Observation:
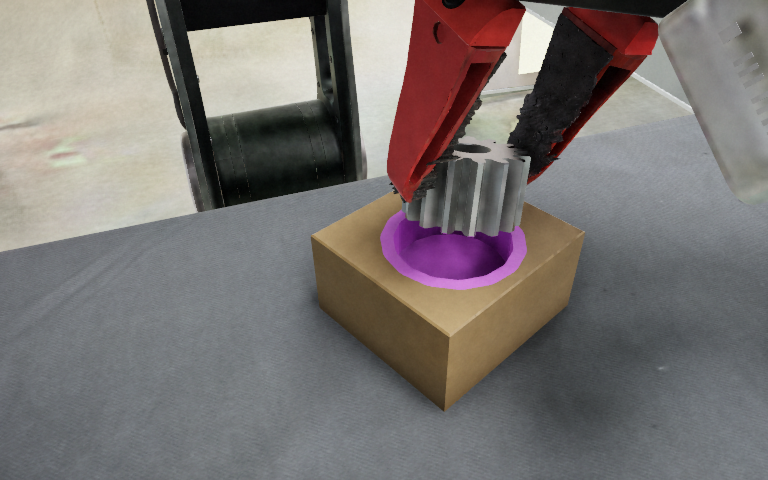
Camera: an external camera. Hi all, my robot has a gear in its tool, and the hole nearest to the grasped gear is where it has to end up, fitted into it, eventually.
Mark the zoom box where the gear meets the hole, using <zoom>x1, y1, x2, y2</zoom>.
<zoom>320, 110, 540, 330</zoom>
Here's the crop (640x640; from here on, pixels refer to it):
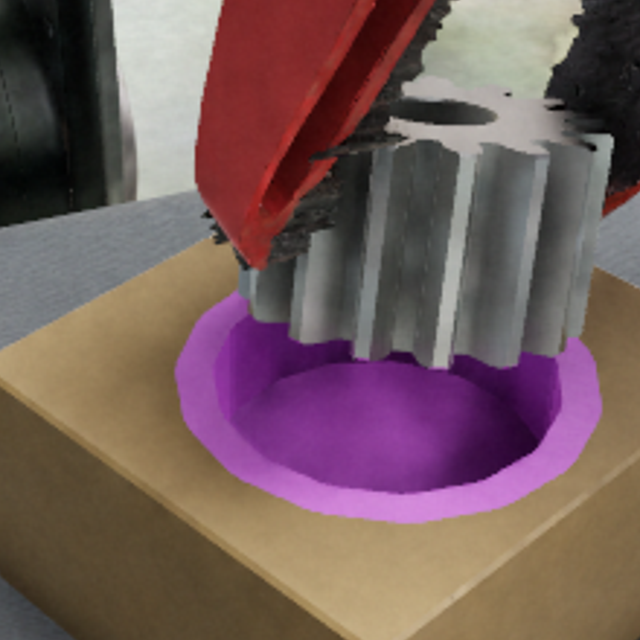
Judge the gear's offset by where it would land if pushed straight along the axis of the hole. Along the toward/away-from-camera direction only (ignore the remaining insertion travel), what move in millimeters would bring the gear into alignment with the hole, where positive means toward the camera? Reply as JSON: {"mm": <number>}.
{"mm": 1.1}
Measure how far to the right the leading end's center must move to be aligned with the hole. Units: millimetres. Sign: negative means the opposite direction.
-2.1
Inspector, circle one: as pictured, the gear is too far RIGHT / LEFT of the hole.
Right
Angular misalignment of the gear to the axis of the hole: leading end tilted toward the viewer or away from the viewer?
toward
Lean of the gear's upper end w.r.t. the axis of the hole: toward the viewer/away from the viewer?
away
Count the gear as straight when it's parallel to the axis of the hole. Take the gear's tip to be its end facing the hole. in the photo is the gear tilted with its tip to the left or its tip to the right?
left
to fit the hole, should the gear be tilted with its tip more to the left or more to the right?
right
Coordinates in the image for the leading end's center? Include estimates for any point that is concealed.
(407, 308)
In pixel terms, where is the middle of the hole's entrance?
(386, 376)
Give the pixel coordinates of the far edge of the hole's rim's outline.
(394, 275)
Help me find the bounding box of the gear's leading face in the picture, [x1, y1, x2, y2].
[240, 256, 580, 371]
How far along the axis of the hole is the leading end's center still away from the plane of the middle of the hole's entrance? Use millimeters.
10.0 mm
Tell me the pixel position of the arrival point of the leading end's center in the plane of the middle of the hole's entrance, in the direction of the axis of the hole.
(403, 371)
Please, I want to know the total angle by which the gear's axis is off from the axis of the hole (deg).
18
